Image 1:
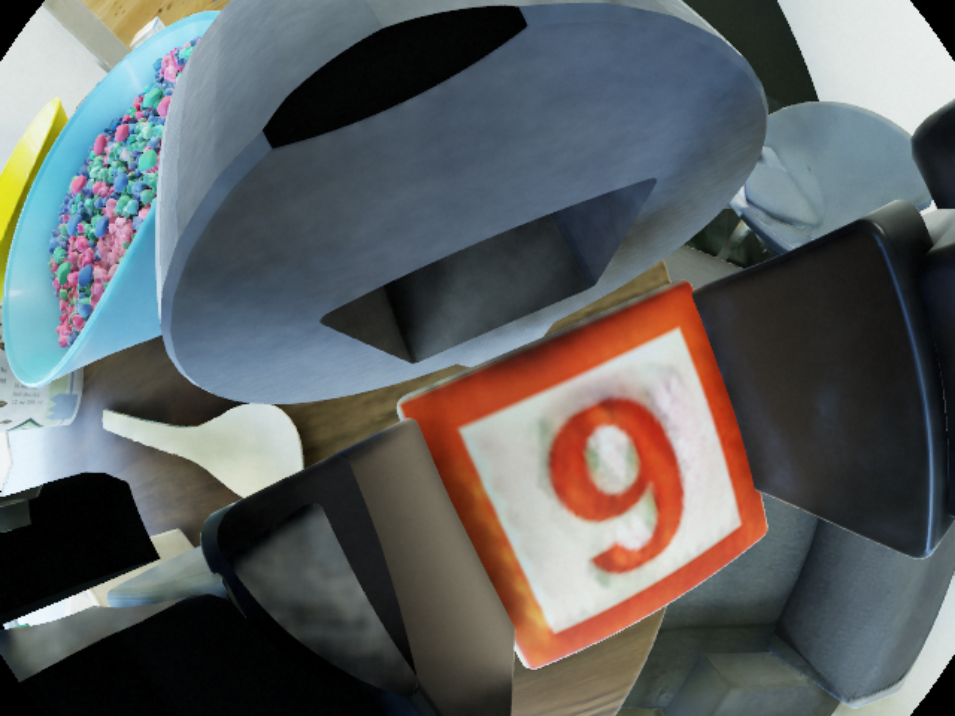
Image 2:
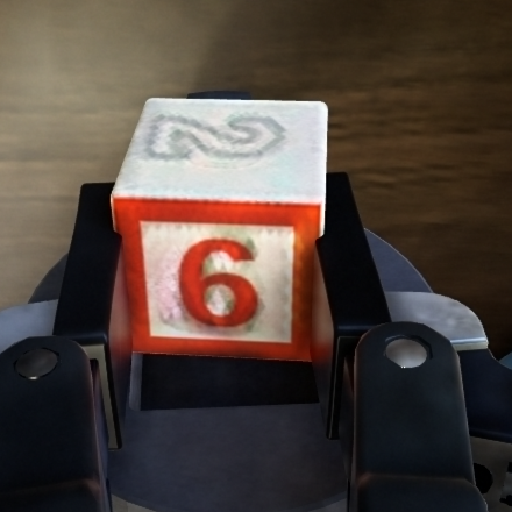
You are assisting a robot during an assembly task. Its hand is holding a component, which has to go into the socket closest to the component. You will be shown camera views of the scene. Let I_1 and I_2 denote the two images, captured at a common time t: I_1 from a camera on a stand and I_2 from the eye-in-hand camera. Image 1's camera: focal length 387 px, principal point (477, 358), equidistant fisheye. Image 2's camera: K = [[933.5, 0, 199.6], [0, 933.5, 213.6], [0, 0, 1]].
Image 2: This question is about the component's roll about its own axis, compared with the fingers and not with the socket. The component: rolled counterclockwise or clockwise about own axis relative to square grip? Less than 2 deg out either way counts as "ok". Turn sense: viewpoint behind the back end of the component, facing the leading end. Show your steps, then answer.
Across its leading end, its midline runs from (143, 293) to (320, 302)
Square in the fingers, that would run from (142, 300) to (319, 295)
So it's rolled about 8° clockwise
Final answer: clockwise

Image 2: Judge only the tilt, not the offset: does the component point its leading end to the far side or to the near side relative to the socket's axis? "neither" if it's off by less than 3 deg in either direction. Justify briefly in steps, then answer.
Leading end at (230, 297)
20 mm back along its center line: (228, 197)
If it were straight, that would be at (229, 204)
The difference has a component of 8.0 px to the far side
At about 4.07 px/mm, that's 8.0 / 4.07 = 2.0 mm
Its back end leans asin(2.0 / 20) = 6° that way, so its leading end points to the near side
Final answer: near side

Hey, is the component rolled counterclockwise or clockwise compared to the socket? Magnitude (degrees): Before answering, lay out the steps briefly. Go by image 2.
Across its leading end, its midline runs from (143, 293) to (320, 302)
Matched to the socket, that would run from (142, 300) to (319, 295)
So it's rolled about 8° clockwise
Final answer: 8 deg clockwise

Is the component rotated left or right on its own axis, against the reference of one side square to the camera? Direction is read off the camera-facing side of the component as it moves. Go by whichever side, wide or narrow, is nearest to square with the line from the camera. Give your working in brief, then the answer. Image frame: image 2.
Across its leading end, its midline runs from (143, 293) to (320, 302)
Square to the camera, that would run from (142, 299) to (319, 296)
So it's rolled about 6° left
Final answer: left
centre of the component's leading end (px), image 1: (525, 349)
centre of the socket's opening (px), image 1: (500, 295)
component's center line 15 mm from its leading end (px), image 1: (572, 462)
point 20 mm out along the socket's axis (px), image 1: (565, 446)
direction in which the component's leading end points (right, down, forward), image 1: [-0.39, -0.92, 0.06]
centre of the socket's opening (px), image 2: (231, 327)
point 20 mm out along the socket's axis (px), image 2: (230, 239)
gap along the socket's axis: 7.5 mm
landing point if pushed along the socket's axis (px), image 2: (231, 328)
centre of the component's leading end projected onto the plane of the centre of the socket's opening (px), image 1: (500, 294)
